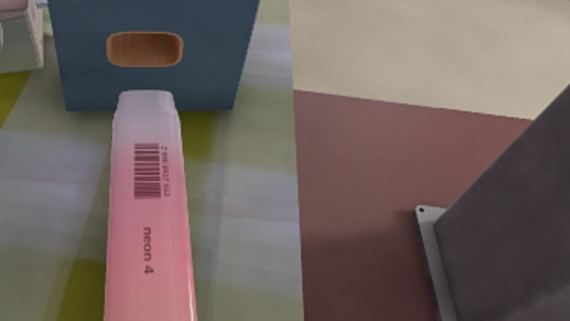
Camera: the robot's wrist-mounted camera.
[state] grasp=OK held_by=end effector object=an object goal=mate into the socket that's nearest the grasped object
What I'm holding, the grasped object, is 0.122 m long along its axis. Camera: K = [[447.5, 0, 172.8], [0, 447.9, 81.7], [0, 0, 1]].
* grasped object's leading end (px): (145, 98)
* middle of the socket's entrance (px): (144, 50)
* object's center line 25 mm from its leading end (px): (147, 152)
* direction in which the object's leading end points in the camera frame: [-0.06, -0.76, 0.65]
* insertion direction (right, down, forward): [-0.06, -0.73, 0.68]
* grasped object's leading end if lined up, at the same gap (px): (146, 98)
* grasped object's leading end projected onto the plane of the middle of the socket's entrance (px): (144, 49)

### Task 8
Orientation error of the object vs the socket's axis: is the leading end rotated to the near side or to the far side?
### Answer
near side

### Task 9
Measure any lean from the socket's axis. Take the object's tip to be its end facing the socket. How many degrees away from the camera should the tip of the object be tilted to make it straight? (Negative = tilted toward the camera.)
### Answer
3°

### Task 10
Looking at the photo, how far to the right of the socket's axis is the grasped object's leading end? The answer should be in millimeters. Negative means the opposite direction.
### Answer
-0.2

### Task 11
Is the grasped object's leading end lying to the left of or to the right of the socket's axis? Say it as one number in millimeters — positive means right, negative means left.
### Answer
-0.2
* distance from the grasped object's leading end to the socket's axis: 0.3 mm
